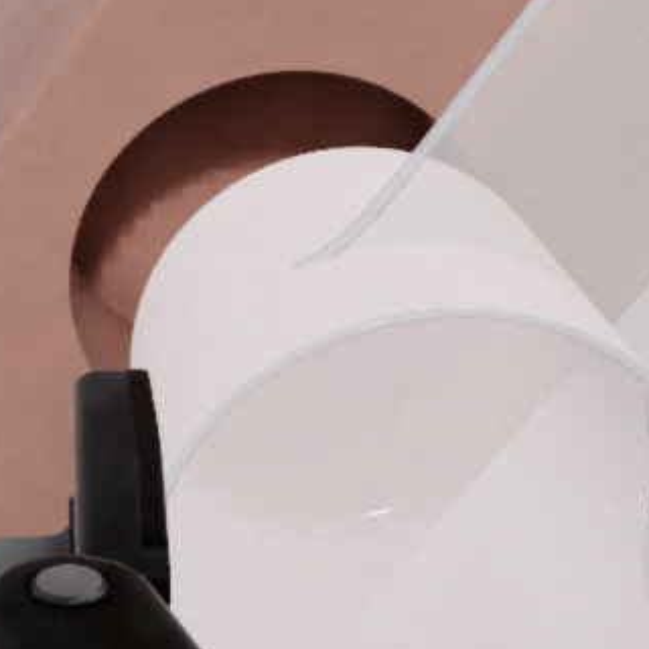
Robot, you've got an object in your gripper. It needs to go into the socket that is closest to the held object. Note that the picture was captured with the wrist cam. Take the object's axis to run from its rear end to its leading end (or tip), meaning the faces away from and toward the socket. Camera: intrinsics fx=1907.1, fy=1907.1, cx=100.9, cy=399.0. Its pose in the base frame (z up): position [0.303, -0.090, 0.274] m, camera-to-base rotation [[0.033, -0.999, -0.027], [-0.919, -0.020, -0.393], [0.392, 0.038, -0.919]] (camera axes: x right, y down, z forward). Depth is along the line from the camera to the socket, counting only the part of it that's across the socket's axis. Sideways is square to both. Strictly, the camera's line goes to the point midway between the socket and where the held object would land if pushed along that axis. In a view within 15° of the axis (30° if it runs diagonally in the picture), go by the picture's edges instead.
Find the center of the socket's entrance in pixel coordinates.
(283, 277)
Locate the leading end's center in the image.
(341, 342)
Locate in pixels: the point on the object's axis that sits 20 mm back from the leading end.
(374, 428)
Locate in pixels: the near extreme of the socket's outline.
(204, 90)
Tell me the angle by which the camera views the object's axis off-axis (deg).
25.6
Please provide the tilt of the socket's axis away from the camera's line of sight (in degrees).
26.3
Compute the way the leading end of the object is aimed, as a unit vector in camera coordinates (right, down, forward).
[-0.04, -0.43, 0.90]
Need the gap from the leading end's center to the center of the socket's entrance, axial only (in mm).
13
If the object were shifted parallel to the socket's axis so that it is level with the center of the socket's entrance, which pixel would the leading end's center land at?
(318, 288)
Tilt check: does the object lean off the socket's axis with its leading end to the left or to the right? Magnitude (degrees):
1.0° right
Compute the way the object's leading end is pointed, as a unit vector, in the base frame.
[0.40, -0.31, -0.86]
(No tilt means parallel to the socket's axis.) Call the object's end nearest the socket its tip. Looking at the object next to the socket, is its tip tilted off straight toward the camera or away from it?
Its tip is tilted off away from the camera.
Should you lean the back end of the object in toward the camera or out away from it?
away
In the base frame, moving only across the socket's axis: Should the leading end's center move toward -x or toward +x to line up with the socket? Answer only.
+x
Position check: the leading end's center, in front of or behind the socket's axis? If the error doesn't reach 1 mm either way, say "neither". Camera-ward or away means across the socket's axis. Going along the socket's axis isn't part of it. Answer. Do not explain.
Behind
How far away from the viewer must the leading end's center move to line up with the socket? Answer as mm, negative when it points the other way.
-3
